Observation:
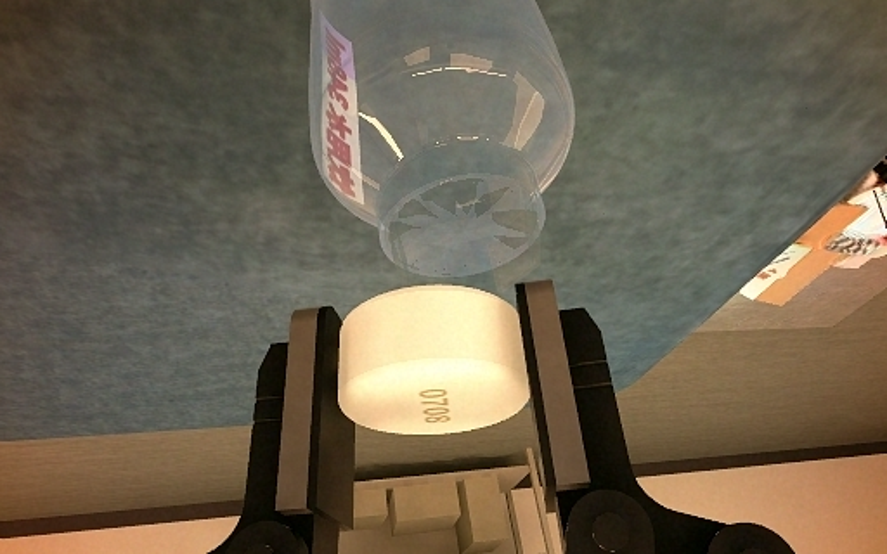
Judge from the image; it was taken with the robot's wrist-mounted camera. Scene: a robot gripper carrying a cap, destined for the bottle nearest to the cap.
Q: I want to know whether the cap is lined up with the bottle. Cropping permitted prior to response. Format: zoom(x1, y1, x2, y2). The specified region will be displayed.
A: zoom(210, 80, 640, 510)
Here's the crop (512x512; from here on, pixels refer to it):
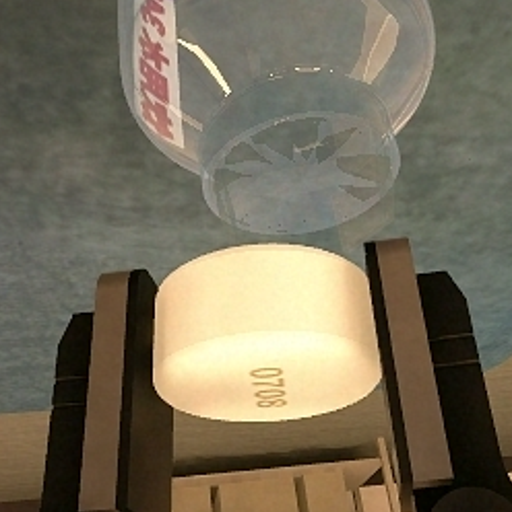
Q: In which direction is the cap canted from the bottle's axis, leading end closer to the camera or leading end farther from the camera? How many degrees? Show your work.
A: If it were straight, the cap would be seen about 62° from end-on
It's seen about 63° from end-on
Its tail end leans 63 - 62 = 1° farther from the camera, so its leading end points closer to the camera
Answer: 1° closer
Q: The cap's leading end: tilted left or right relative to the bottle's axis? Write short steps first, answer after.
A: Leading end at (264, 294)
10 mm back along its center line: (267, 350)
If it were straight, that would be at (272, 348)
The difference has a component of 5.5 px left
At about 6.24 px/mm, that's 5.5 / 6.24 = 0.9 mm
Its tail end leans asin(0.9 / 10) = 5° that way, so its leading end points right
Answer: right
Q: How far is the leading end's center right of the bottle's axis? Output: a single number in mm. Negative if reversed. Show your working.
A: Leading end at (264, 294), bottle at (309, 217)
Gap along the axis ≈ 8.8 mm
Pushed straight on, it lands at (257, 250)
Its miss has a component of 57.0 px left
Scale that way ≈ 5.9 px/mm
Offset = 57.0 / 5.9 = 9.7 mm
Answer: -9.7
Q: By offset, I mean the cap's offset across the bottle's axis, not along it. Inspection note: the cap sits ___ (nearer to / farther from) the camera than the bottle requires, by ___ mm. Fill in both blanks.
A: Farther from, 7.5 mm
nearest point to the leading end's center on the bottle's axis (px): (318, 262)
